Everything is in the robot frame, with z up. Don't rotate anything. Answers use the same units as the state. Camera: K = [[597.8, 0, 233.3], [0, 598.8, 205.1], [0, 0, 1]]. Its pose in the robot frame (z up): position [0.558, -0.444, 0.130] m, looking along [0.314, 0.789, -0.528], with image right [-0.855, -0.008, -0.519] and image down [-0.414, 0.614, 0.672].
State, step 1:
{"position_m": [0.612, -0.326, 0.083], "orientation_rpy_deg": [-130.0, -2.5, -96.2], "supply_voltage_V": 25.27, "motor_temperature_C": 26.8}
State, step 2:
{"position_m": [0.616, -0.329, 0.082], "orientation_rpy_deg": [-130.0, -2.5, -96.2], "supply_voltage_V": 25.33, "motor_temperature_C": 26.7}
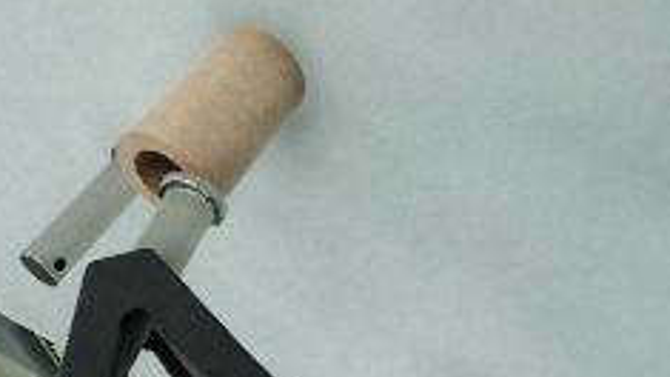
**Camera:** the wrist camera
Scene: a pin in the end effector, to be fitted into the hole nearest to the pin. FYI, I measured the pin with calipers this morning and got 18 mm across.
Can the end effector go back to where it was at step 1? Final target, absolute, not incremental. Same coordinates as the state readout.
[0.612, -0.326, 0.083]
